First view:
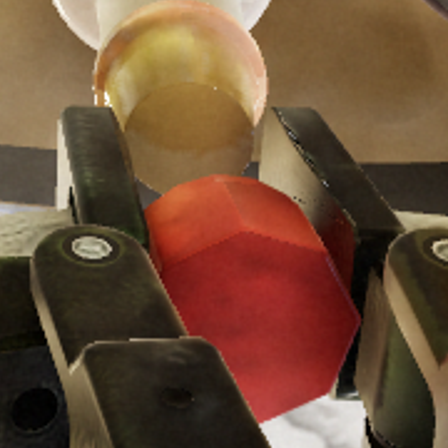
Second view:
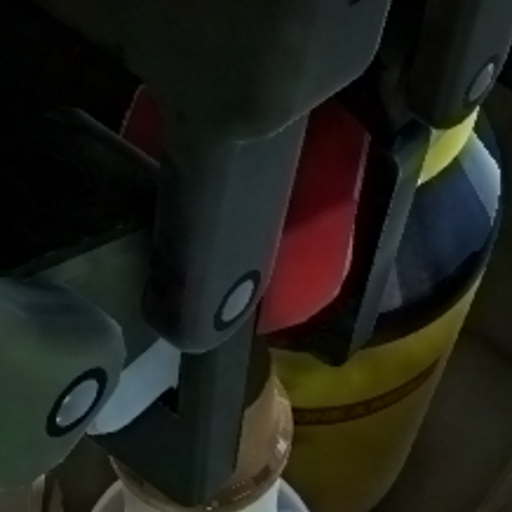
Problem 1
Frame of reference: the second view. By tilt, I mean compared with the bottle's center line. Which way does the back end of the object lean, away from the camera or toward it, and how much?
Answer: Away from the camera, 8 degrees.
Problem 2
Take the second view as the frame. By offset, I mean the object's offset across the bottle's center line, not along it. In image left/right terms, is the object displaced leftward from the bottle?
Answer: No
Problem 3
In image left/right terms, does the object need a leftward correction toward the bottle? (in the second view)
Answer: Yes
